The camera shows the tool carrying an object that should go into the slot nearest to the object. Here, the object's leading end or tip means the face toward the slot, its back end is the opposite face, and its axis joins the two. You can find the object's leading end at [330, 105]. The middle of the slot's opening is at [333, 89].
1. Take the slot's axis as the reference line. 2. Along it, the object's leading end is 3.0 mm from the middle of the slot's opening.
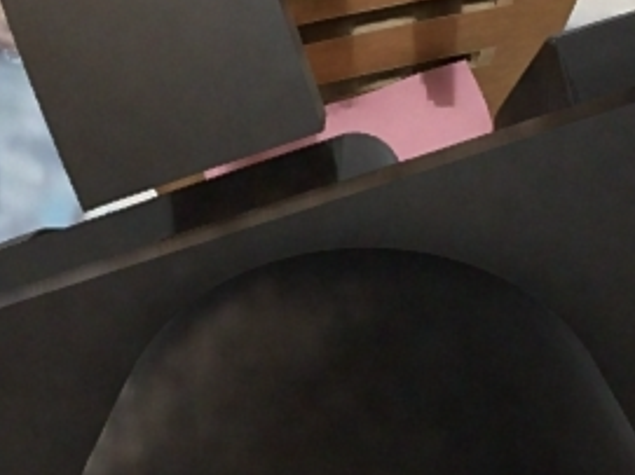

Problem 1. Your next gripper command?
Turn the object 14 degrees clockwise, as seen from its back end. Then guide it straight in.
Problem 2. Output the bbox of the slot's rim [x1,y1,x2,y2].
[179, 50, 481, 132]
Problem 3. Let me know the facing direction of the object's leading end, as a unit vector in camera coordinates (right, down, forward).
[-0.27, -0.90, 0.34]
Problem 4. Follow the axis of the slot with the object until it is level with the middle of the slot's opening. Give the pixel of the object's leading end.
[327, 94]
